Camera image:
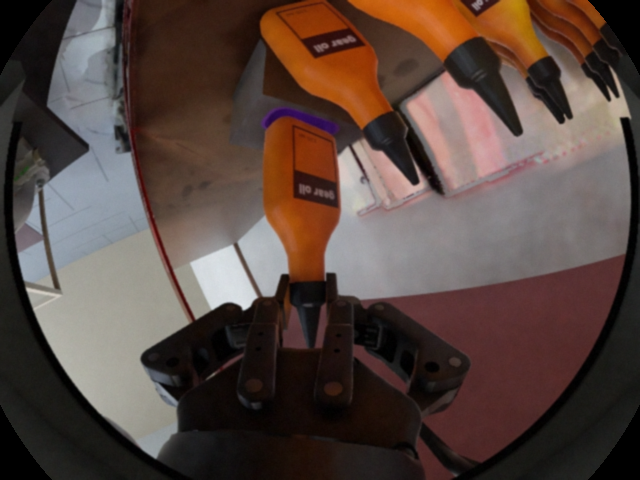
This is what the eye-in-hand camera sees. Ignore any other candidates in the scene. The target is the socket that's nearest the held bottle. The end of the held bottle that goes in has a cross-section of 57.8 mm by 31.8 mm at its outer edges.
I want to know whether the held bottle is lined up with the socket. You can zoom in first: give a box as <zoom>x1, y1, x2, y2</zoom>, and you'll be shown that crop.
<zoom>30, 0, 420, 390</zoom>
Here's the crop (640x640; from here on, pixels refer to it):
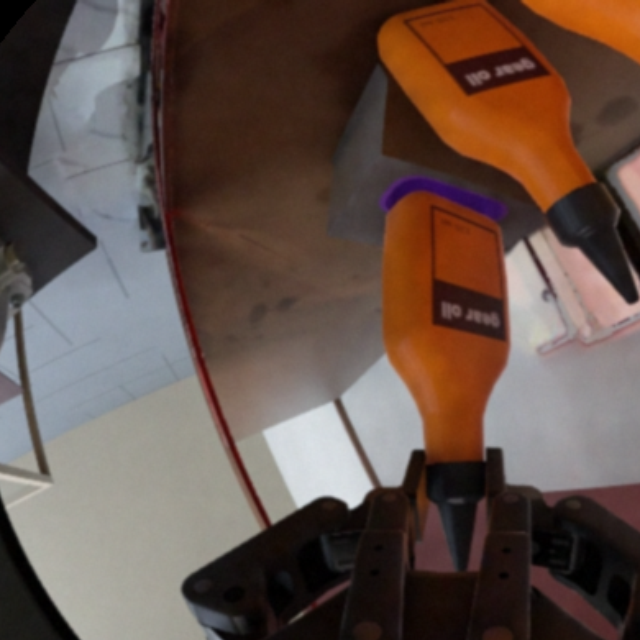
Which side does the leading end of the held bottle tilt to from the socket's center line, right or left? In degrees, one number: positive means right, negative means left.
0
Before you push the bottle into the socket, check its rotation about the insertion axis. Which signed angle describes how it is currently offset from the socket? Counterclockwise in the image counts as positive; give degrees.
-4°
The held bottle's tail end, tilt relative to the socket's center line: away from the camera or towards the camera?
towards
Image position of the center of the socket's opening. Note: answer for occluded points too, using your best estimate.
[445, 207]
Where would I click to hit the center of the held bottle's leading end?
[445, 218]
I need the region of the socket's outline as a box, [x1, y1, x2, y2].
[385, 178, 502, 230]
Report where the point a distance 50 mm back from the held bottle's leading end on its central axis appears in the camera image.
[448, 310]
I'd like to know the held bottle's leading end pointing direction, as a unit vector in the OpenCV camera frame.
[-0.06, -0.98, 0.21]
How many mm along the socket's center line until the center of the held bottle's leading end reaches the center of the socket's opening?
6.8 mm
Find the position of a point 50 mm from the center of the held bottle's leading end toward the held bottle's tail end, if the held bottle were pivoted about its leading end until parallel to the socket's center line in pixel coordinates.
[448, 314]
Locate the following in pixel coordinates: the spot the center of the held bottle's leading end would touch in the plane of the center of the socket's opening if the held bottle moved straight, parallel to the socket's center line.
[444, 207]
